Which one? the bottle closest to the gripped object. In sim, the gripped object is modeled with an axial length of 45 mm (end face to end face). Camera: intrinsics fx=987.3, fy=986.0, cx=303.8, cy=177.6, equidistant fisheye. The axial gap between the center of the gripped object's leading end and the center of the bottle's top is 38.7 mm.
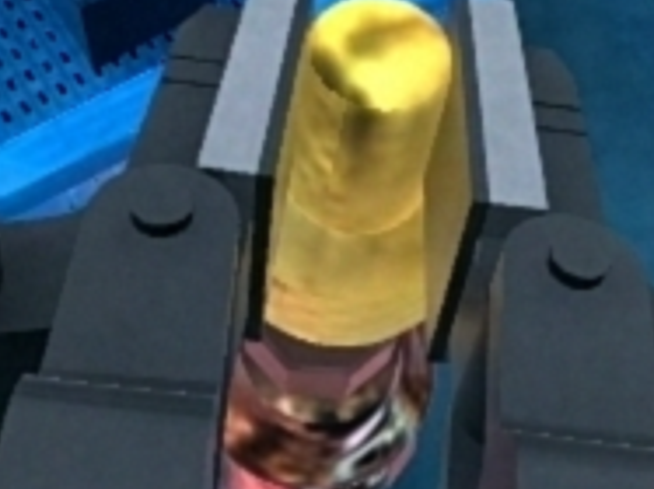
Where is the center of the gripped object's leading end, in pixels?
[340, 234]
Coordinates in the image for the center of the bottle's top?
[323, 302]
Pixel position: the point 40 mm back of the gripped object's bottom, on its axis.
[374, 77]
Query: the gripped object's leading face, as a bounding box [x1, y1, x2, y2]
[219, 131, 459, 348]
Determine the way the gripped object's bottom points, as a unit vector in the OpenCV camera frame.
[-0.06, 0.48, 0.87]
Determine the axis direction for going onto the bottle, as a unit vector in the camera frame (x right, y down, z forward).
[-0.06, 0.48, 0.87]
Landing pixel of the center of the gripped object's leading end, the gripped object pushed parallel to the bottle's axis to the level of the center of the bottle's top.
[321, 327]
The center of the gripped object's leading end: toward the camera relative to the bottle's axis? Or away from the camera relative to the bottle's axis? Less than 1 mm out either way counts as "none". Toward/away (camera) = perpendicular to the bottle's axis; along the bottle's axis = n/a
Toward
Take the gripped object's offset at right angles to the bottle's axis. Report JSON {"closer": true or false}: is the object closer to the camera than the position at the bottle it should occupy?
{"closer": true}
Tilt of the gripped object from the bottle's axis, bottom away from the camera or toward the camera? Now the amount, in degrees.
0 deg
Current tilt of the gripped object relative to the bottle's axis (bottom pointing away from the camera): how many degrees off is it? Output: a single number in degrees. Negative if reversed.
0
